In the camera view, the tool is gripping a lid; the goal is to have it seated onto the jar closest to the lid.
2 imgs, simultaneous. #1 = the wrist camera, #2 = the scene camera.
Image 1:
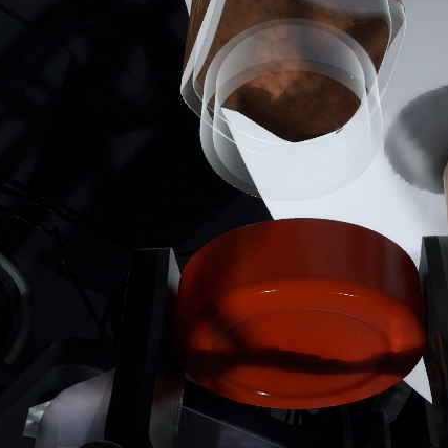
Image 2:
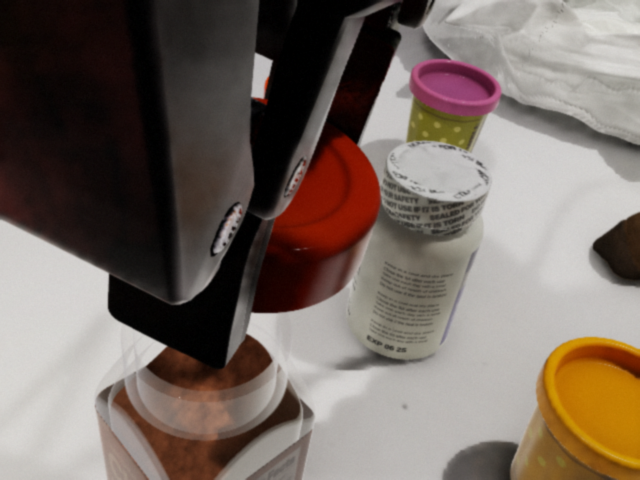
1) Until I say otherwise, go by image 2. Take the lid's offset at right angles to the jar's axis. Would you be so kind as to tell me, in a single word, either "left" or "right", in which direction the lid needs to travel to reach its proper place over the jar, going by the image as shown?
left
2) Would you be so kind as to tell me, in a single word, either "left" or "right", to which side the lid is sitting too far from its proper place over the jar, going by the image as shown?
right
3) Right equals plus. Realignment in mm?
-7 mm
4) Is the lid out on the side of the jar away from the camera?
No
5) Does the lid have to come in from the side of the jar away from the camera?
No
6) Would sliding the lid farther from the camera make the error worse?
No
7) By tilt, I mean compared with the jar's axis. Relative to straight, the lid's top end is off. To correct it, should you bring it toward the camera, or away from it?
away
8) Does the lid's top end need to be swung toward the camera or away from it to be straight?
The top end needs to be swung away from the camera.
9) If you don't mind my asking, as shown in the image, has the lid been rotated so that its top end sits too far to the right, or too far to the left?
Its top end sits 6° too far to the right.
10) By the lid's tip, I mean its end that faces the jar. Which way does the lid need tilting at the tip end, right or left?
Right
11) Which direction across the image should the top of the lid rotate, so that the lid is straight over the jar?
Left
